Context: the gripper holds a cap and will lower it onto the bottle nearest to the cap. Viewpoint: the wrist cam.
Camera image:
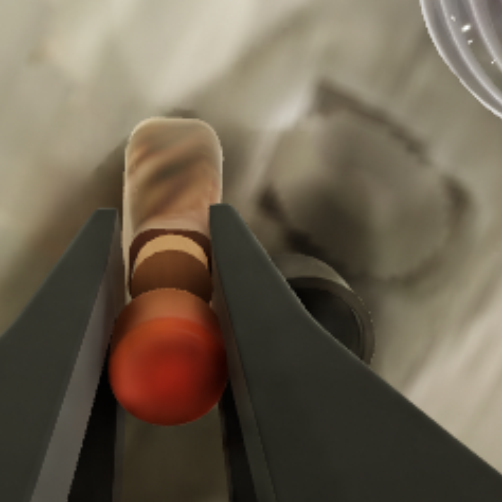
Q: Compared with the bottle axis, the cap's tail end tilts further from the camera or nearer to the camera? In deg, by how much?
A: Nearer, 0.2°

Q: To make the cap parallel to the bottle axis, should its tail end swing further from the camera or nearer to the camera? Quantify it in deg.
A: Further, 0.2°

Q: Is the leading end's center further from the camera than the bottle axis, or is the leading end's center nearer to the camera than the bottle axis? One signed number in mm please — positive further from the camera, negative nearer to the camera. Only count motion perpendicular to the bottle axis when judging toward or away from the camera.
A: 5.9

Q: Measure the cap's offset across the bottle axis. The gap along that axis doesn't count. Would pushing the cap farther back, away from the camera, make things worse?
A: Yes
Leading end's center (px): [167, 337]
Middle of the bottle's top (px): [171, 288]
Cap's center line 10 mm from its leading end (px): [168, 366]
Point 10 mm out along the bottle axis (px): [171, 312]
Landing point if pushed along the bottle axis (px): [167, 337]
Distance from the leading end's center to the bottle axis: 5.9 mm
